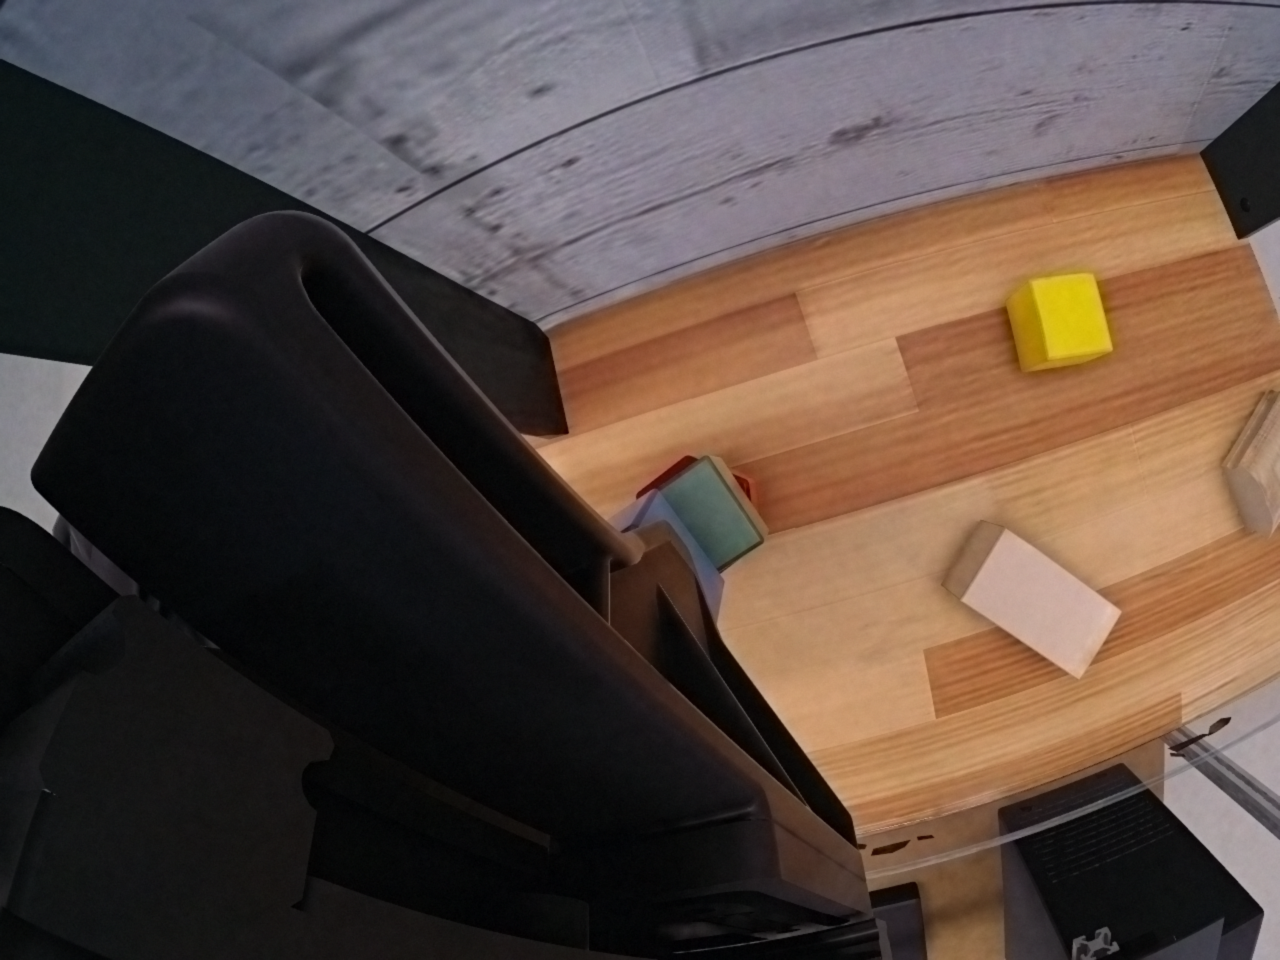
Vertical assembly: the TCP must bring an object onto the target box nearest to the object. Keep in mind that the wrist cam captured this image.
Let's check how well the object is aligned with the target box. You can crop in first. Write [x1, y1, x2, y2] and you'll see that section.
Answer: [430, 370, 830, 770]
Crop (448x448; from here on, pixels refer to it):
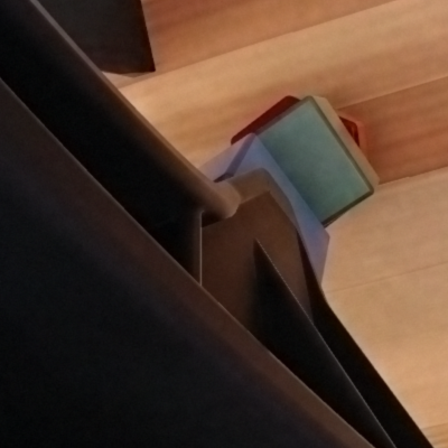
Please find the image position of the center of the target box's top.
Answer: x=293, y=176
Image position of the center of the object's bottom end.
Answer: x=243, y=216
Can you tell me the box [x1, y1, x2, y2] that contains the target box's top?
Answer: [213, 92, 376, 257]
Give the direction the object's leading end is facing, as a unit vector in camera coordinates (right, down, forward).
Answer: [0.19, -0.27, 0.94]
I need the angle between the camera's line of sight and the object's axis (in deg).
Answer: 26 degrees
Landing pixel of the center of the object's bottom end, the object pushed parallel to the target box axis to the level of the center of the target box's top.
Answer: x=255, y=208
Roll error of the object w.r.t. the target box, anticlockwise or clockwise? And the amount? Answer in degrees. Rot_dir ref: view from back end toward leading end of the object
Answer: clockwise, 1 degree
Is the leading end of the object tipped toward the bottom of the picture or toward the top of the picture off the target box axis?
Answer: up
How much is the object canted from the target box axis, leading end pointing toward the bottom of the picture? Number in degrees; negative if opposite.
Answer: -15
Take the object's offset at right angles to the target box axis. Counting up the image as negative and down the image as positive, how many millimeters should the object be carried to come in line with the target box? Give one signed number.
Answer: -8.3 mm
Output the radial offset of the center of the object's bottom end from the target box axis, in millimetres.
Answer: 12.5 mm
